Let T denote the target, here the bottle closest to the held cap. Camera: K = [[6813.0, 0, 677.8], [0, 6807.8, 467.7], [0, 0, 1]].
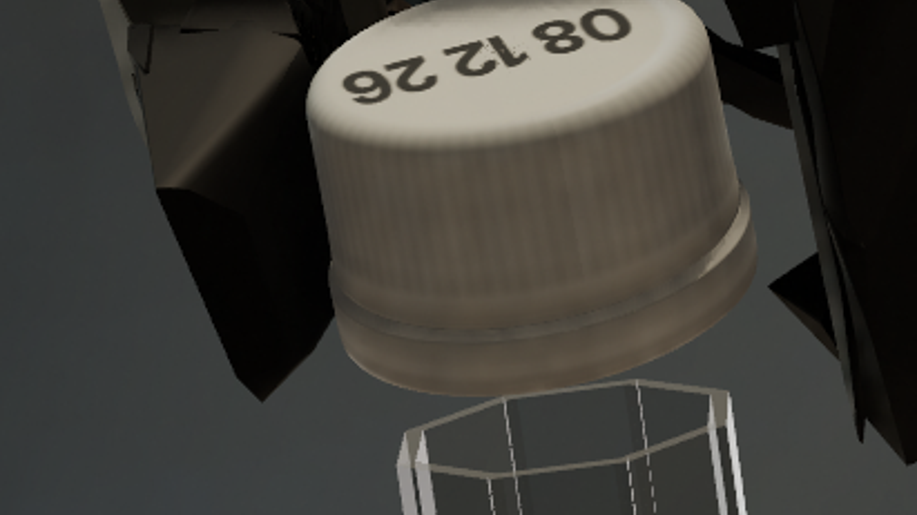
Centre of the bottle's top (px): (563, 427)
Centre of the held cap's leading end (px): (550, 306)
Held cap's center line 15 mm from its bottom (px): (516, 125)
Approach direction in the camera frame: [0.13, 0.96, 0.25]
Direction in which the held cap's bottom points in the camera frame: [0.16, 0.89, 0.44]
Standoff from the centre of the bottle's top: 9.1 mm
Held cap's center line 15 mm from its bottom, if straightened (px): (522, 112)
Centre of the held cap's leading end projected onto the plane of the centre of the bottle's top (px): (567, 422)

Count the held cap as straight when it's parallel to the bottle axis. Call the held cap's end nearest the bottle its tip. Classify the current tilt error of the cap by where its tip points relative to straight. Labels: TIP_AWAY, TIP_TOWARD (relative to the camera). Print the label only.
TIP_AWAY

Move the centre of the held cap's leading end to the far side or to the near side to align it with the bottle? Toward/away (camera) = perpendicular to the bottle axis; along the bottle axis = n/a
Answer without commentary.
Near side

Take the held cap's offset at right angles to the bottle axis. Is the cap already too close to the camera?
No

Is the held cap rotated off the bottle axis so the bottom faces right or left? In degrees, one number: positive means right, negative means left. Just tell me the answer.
2

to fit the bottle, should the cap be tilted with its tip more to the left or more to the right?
left
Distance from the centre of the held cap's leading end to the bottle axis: 1.7 mm
